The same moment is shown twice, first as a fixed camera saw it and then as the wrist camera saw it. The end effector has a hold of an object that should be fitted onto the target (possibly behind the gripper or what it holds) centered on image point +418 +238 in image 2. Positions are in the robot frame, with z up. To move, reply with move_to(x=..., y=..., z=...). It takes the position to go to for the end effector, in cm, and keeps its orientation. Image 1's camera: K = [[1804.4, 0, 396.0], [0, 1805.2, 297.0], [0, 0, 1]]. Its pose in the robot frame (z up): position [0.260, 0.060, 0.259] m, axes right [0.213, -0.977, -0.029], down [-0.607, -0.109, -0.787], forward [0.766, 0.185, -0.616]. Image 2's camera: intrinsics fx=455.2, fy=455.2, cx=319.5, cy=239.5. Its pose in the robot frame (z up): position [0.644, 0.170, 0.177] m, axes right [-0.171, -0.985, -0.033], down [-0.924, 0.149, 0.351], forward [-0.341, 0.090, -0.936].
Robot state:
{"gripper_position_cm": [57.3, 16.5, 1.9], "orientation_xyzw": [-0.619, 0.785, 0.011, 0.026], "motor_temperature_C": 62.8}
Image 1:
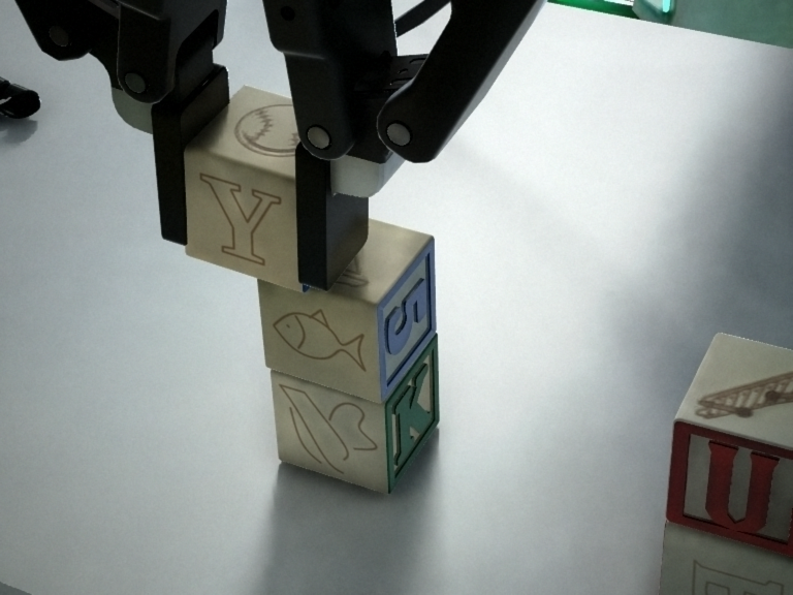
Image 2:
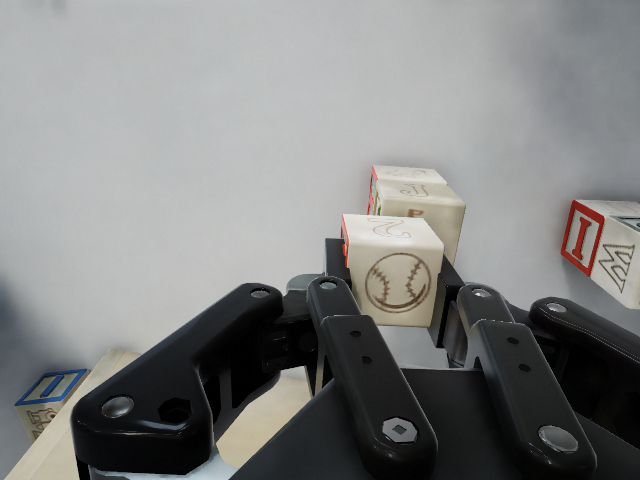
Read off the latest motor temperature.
62.8 C

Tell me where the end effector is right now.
[57.3, 16.5, 1.9]
